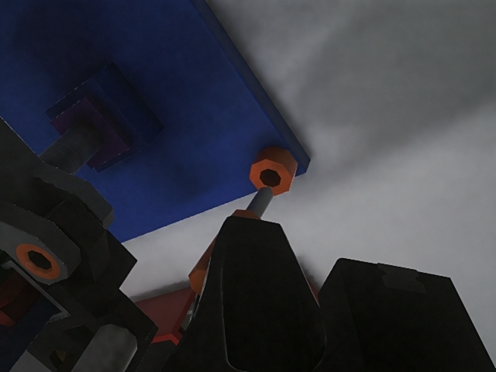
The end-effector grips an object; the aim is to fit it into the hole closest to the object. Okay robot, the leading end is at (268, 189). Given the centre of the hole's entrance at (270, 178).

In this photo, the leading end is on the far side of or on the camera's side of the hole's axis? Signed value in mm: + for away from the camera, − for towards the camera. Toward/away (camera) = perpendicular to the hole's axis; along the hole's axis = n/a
-4
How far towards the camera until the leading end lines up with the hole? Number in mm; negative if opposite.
-4
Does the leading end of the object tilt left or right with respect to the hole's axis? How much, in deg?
Right, 5°
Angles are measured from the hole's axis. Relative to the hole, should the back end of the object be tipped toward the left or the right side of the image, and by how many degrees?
Toward the right side, 5 degrees
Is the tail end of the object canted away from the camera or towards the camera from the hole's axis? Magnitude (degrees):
Towards, 6°
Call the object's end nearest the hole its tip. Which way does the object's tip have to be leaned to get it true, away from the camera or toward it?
Toward
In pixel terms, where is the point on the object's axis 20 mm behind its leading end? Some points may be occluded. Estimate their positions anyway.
(253, 213)
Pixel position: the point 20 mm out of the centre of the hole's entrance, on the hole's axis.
(257, 204)
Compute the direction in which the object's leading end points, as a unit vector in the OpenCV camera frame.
[0.34, -0.48, 0.81]
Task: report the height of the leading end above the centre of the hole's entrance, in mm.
13 mm
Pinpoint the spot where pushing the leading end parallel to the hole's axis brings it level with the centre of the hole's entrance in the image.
(276, 172)
